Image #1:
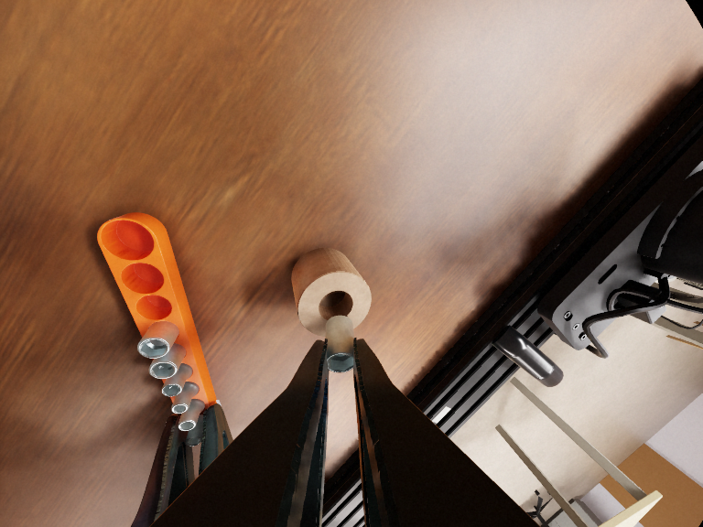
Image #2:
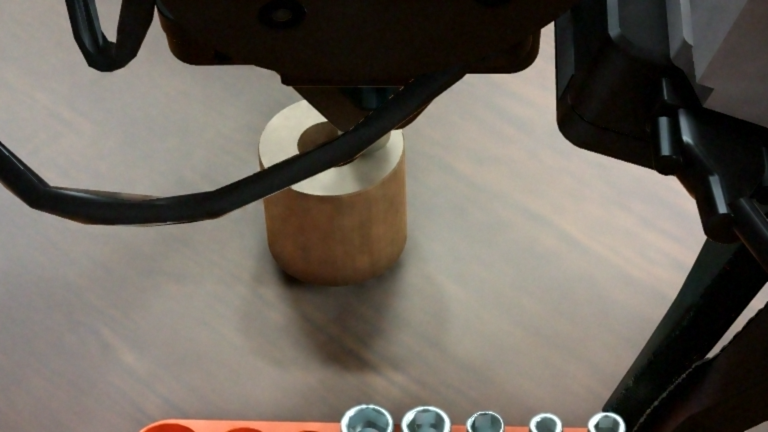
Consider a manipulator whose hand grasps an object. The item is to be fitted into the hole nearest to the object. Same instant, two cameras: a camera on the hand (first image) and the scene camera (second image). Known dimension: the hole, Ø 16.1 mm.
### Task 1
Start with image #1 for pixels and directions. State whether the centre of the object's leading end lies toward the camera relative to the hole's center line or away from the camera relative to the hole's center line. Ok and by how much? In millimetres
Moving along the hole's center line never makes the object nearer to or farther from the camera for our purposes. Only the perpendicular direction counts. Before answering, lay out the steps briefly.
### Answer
Image #1: leading end at [339, 324], hole at [336, 306]
Image #2: leading end at [364, 132], hole at [331, 143]
Let g be the gap along the axis, d the offset away from image #1's camera, and s the offset to the right in image #1
s ≈ -2.0 mm
In image #1 it looks 8.1 mm out along the axis: 0.59 g + 0.81 d + 0.01 s = 8.1
In image #2 it looks 7.9 mm across the axis (right is positive): 0.98 d - 0.21 s = 7.9
Solving: g = 3.3 mm, d = 7.6 mm
So: 7.6 mm away

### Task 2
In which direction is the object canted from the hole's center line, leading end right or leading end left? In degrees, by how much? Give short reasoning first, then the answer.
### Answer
Leading end at [339, 324]
20 mm back along its center line: [340, 362]
If it were straight, that would be at [352, 356]
The difference has a component of 13.3 px left
At about 2.64 px/mm, that's 13.3 / 2.64 = 5.0 mm
Its back end leans asin(5.0 / 20) = 14° that way, so its leading end points right
So: 14° right

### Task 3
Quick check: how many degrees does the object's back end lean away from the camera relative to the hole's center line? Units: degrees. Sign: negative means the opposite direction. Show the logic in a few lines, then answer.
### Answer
Leading end at [339, 324]
20 mm back along its center line: [340, 362]
If it were straight, that would be at [352, 356]
The difference has a component of 1.8 px away from the camera
At about 1.86 px/mm, that's 1.8 / 1.86 = 1.0 mm
Its back end leans asin(1.0 / 20) = 3° that way, so its leading end points toward the camera
So: 3
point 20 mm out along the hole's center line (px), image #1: [348, 334]
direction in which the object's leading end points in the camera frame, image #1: [-0.07, -0.51, 0.86]
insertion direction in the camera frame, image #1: [-0.30, -0.39, 0.87]
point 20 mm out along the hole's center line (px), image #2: [326, 80]
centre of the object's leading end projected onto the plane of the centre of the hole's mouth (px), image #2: [364, 142]
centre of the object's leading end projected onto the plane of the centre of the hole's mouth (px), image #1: [337, 320]
